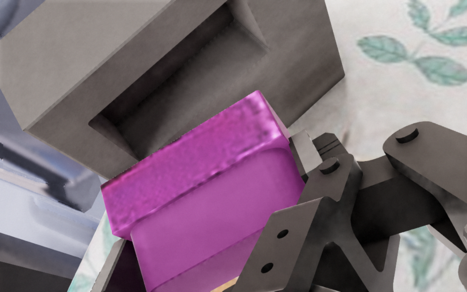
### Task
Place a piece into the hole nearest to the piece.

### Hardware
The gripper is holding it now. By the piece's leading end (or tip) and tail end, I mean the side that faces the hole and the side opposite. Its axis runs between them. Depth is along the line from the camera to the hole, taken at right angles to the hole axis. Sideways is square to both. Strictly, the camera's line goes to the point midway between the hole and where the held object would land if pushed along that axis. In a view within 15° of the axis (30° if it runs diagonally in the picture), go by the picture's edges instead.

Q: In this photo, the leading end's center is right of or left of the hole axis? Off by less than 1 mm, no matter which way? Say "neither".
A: Left

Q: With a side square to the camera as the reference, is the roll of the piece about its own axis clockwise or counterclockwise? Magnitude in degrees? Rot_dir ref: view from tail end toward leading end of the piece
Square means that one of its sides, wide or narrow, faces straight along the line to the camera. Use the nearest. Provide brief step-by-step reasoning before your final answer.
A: Across its leading end, its midline runs from (125, 199) to (274, 110)
Square to the camera, that would run from (113, 190) to (278, 123)
So it's rolled about 16° counterclockwise
So: 16° counterclockwise

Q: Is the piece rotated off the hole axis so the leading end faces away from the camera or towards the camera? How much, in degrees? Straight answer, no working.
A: 0°

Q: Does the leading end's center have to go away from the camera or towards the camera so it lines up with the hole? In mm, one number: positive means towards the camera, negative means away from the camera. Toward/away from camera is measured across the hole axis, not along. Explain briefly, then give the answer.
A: Leading end at (197, 156), hole at (186, 83)
Gap along the axis ≈ 19.9 mm
Pushed straight in, it lands at (170, 122)
Its miss has a component of 19.1 px away from the camera
Scale that way ≈ 1.74 px/mm
Offset = 19.1 / 1.74 = 11.0 mm
So: 11.0

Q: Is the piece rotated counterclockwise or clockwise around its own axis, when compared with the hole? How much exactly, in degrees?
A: 3° counterclockwise

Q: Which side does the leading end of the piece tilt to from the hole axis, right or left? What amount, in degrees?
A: 14° right

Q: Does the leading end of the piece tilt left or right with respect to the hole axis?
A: Right
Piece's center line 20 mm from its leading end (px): (216, 203)
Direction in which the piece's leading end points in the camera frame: [-0.36, -0.78, 0.52]
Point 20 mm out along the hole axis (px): (216, 117)
